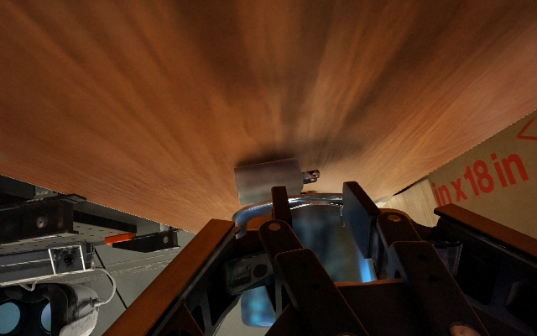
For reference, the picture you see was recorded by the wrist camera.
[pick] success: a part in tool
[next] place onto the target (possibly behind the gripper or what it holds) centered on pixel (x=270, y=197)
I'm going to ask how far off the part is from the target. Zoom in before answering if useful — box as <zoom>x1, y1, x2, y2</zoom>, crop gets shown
<zoom>190, 60, 430, 300</zoom>
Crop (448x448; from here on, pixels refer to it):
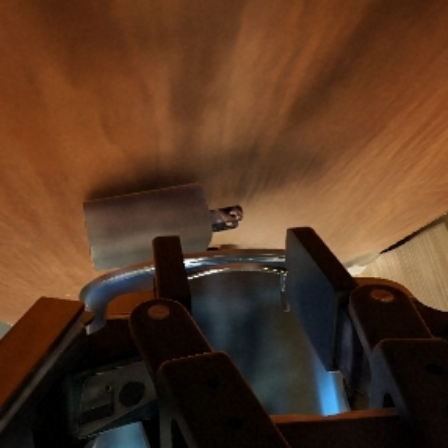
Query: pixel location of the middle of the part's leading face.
[206, 286]
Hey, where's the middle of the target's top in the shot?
[151, 256]
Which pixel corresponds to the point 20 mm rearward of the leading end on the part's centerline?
[212, 339]
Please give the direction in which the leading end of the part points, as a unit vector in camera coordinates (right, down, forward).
[-0.08, -0.93, 0.37]
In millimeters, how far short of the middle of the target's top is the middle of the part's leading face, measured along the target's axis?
17 mm
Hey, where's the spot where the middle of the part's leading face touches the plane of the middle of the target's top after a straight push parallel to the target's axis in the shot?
[197, 244]
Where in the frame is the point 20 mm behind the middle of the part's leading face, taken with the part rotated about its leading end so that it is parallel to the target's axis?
[217, 339]
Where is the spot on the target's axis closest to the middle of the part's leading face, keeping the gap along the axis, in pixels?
[159, 298]
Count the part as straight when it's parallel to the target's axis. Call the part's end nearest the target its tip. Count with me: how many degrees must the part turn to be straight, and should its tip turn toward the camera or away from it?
6 degrees, toward the camera.
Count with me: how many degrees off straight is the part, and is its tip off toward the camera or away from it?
6 degrees, away from the camera.
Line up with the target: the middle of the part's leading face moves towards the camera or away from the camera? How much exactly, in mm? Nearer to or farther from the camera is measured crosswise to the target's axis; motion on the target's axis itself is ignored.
Can't tell exactly from this view: probably between 3 mm towards and 11 mm away. A closer look or another angle would help.
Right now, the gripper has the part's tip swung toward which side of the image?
Right
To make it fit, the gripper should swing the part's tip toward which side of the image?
Left
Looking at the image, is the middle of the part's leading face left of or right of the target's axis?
right
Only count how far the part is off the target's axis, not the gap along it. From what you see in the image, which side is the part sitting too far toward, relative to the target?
The right
